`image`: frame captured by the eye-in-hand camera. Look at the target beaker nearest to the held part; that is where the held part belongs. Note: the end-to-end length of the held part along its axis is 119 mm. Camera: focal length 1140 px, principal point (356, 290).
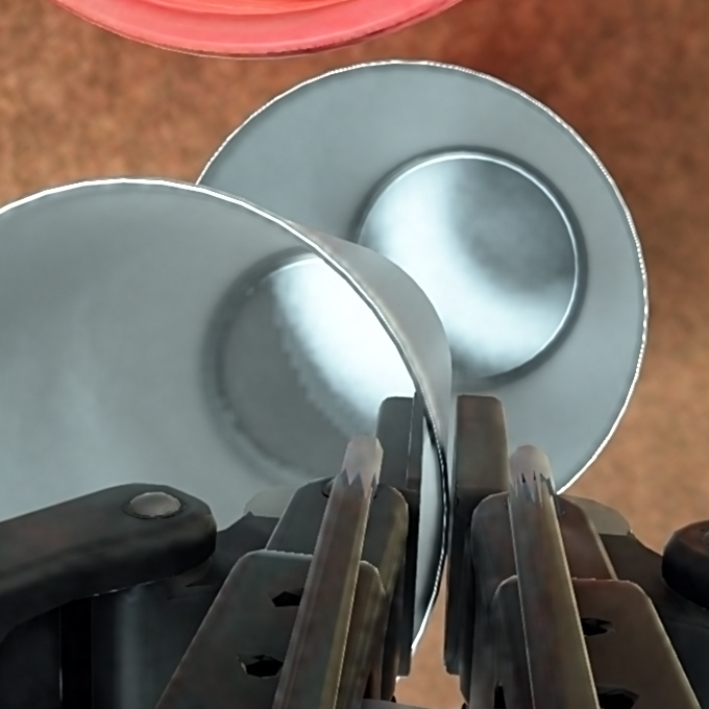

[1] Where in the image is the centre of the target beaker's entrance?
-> (395, 308)
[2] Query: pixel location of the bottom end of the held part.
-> (324, 367)
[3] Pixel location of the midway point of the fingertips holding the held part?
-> (437, 466)
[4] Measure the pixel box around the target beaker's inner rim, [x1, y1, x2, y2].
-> [169, 64, 643, 542]
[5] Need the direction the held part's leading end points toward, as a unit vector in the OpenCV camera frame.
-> [0.18, -0.07, 0.98]
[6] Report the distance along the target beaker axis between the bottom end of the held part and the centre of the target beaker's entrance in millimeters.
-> Hard to tell when looking along the axis: roughly 0 to 16 mm. A look from the side would help.
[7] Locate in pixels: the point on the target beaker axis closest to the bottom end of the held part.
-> (391, 310)
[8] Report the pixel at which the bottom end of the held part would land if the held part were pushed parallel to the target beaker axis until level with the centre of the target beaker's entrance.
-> (330, 363)
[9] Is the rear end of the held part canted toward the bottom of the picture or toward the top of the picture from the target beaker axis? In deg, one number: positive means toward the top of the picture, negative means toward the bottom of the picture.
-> +1
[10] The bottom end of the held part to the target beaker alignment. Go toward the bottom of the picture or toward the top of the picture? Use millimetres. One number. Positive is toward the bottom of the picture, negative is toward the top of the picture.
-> -13
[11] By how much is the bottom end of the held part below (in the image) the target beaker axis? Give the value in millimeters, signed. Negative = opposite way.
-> +13
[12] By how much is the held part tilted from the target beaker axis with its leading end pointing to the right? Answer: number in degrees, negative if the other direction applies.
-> -2
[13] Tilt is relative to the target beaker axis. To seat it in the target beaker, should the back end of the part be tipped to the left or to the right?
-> left
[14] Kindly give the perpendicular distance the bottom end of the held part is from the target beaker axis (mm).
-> 20
